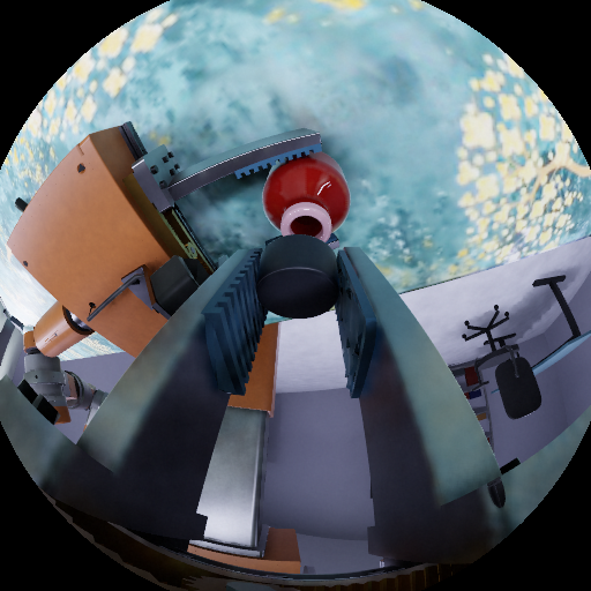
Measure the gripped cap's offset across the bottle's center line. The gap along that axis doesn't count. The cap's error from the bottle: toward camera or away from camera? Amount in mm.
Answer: Toward camera, 3.0 mm.
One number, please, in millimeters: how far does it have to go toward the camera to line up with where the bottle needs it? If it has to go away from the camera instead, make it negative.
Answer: -3.0 mm
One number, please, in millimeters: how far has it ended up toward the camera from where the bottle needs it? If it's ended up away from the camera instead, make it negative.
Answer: +3.0 mm
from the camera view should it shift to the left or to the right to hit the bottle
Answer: to the right
